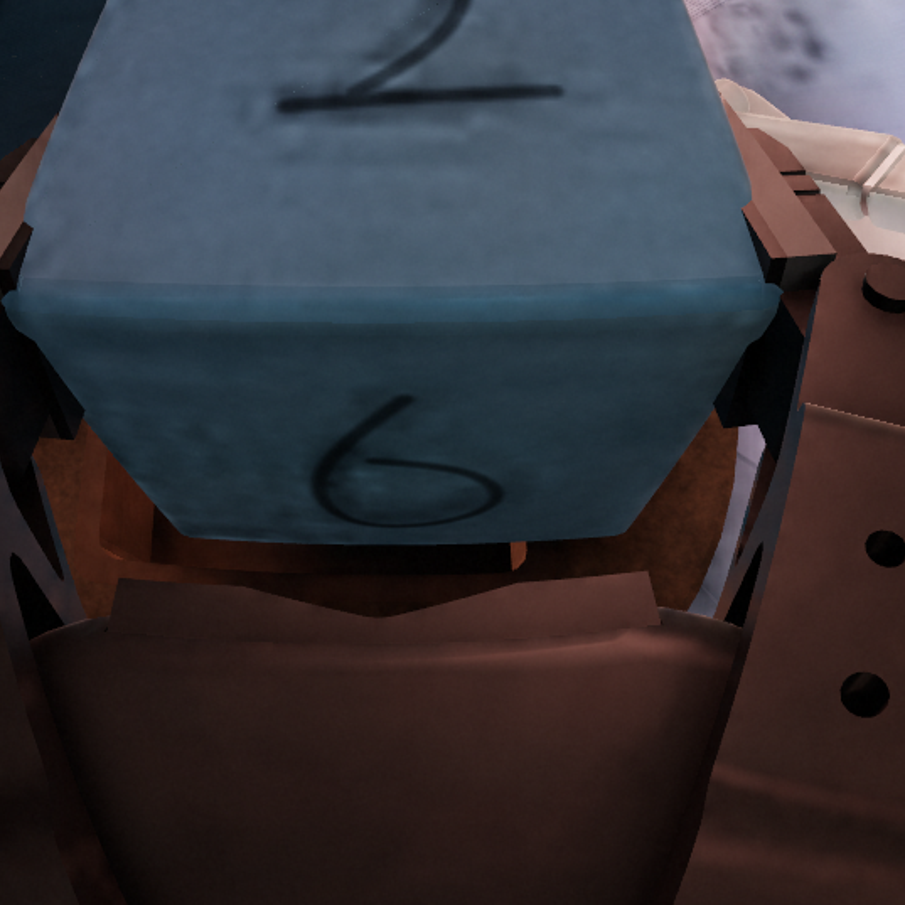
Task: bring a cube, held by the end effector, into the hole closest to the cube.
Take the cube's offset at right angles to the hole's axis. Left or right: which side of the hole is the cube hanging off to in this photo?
right

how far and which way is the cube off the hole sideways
16 mm right

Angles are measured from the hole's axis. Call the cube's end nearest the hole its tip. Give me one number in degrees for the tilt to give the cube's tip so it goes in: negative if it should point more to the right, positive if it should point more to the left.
-2°

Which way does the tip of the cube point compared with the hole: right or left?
Left

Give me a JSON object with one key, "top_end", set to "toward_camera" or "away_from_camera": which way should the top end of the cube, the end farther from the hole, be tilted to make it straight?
{"top_end": "toward_camera"}

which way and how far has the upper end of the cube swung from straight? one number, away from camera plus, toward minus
+6°

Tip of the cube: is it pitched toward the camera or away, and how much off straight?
Toward, 6°
